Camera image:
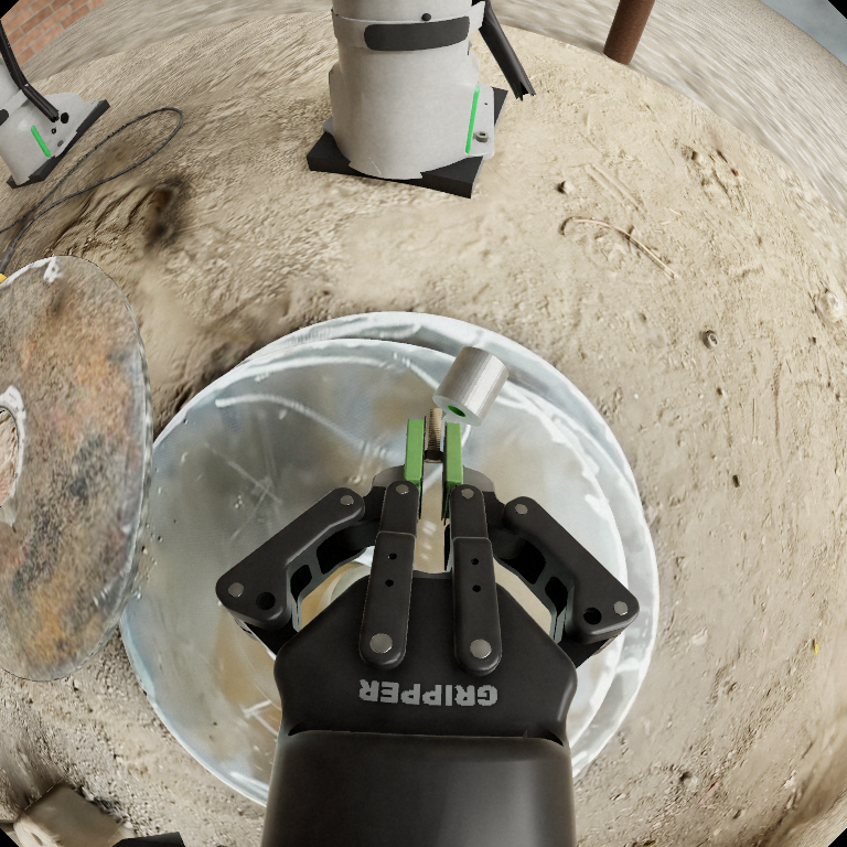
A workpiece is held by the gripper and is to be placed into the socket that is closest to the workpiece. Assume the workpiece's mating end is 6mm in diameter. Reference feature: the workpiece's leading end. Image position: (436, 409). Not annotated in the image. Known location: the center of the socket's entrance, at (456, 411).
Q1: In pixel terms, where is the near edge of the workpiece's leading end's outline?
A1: (437, 407)
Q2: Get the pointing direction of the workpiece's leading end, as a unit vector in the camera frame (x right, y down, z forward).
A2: [0.08, -0.97, 0.24]
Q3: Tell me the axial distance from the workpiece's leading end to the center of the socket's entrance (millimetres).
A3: 2.9 mm
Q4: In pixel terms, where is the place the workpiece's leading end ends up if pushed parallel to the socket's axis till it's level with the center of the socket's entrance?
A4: (439, 403)
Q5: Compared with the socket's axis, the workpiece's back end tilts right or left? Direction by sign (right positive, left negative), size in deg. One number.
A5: 26
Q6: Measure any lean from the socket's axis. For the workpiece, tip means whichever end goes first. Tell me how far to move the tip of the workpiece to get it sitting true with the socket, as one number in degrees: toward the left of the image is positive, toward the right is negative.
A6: -26°
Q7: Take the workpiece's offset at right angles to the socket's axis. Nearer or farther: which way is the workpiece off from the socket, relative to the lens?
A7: Farther
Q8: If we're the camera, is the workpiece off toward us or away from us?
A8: away from us
